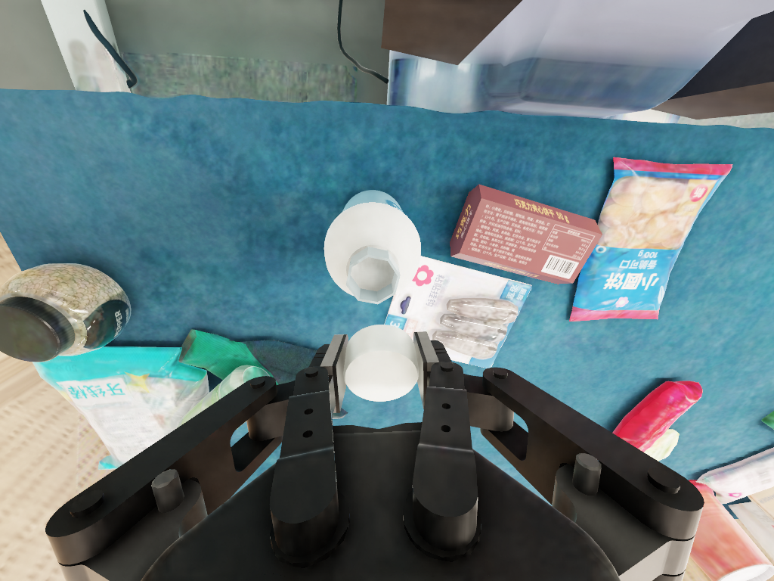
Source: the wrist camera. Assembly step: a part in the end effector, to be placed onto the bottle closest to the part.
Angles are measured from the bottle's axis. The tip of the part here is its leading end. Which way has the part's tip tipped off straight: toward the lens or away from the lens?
Toward the lens, by 5°.
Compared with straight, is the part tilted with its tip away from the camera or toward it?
It's tilted with its tip toward the camera.
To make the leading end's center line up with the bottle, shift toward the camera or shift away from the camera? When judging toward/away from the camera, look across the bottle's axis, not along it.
Toward
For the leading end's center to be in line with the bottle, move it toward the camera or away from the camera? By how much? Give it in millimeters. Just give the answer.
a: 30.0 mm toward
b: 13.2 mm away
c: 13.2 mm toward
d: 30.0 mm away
a
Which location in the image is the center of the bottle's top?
[372, 280]
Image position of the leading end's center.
[380, 352]
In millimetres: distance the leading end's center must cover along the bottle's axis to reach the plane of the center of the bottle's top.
24.6 mm
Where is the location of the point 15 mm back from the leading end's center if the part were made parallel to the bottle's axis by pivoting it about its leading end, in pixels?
[381, 371]
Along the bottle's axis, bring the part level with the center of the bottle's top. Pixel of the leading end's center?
[379, 326]
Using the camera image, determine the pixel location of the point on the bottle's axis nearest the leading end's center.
[373, 301]
